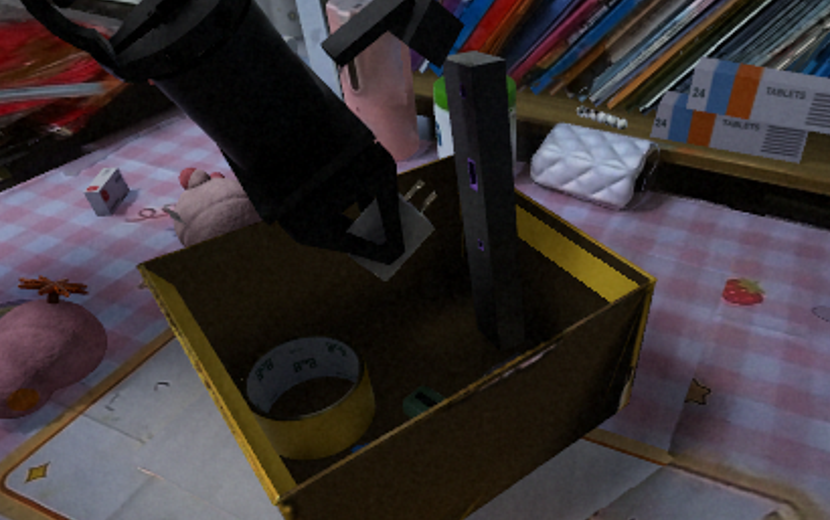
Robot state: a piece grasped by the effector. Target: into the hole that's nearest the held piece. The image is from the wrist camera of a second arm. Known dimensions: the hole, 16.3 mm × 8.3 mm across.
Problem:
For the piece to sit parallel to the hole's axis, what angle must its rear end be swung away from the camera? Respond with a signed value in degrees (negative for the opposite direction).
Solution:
-21.6
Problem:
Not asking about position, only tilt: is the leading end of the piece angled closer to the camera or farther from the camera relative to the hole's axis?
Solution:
closer
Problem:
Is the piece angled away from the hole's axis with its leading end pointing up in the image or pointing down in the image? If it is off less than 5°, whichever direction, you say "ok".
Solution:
up
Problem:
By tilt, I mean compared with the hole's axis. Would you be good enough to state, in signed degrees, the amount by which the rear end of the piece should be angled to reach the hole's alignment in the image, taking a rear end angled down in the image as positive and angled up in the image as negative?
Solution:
-30.5°
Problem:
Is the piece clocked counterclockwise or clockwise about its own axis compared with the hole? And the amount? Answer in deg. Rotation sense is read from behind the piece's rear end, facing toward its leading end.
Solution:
Hard to tell from this view: probably between 8.0° clockwise and 33.0° counterclockwise. A closer look or another angle would help.
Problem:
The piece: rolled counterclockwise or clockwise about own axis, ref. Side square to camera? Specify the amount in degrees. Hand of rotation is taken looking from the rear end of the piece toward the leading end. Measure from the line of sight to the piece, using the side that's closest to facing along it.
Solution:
Can't tell exactly from this view: somewhere between 56.0° clockwise and 15.0° clockwise. A closer look or another angle would help.
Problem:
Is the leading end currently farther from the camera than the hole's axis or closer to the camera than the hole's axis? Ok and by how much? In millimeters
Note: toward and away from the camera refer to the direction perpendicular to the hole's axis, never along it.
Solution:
Can't tell exactly from this view: somewhere between 3.0 mm farther and 16.0 mm farther. A closer look or another angle would help.
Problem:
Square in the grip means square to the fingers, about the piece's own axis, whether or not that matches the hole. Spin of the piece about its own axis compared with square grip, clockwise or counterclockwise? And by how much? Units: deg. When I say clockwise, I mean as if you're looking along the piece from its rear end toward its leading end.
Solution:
Can't tell exactly from this view: probably between 18.0° clockwise and 23.0° counterclockwise. A closer look or another angle would help.
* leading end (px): (429, 187)
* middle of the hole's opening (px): (472, 174)
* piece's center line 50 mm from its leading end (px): (377, 245)
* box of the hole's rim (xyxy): [468, 160, 477, 188]
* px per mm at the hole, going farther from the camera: 0.6
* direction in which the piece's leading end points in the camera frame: [0.69, -0.70, -0.16]
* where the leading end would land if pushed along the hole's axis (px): (469, 175)
